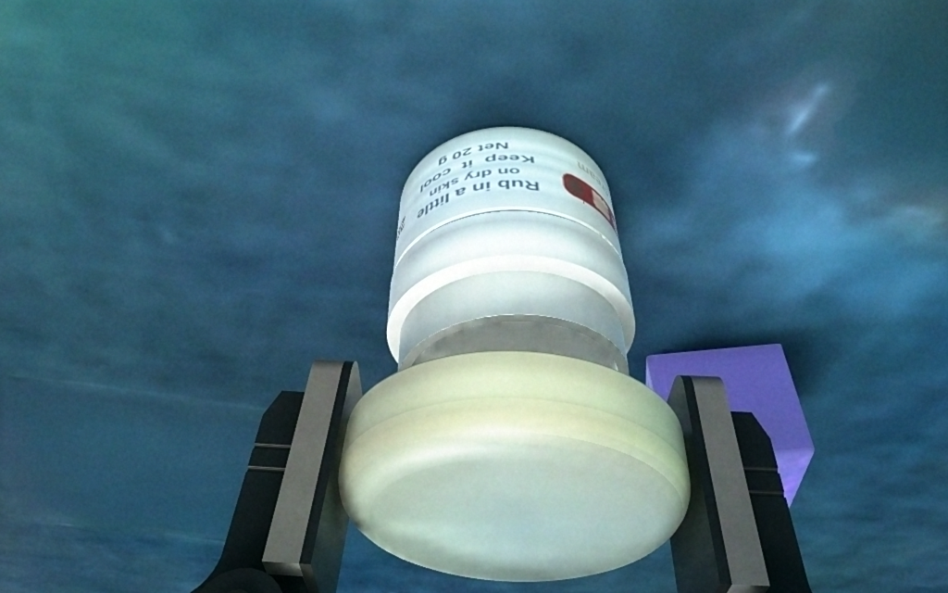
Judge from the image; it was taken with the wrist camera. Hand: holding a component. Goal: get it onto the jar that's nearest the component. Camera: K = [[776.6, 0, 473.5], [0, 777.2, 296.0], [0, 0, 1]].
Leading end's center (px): x=512, y=446
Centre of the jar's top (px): x=512, y=385
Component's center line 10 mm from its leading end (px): x=511, y=502
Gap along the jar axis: 18 mm
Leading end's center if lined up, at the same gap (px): x=516, y=472
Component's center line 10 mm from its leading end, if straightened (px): x=515, y=502
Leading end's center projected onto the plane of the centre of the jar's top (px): x=509, y=357

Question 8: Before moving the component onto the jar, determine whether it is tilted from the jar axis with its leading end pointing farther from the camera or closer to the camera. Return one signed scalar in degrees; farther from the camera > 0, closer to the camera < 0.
1

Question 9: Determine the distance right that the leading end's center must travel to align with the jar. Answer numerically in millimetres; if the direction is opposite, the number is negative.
0

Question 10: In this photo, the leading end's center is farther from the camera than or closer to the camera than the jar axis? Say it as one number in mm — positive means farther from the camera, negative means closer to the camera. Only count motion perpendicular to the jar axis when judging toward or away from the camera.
-9
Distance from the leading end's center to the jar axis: 9 mm
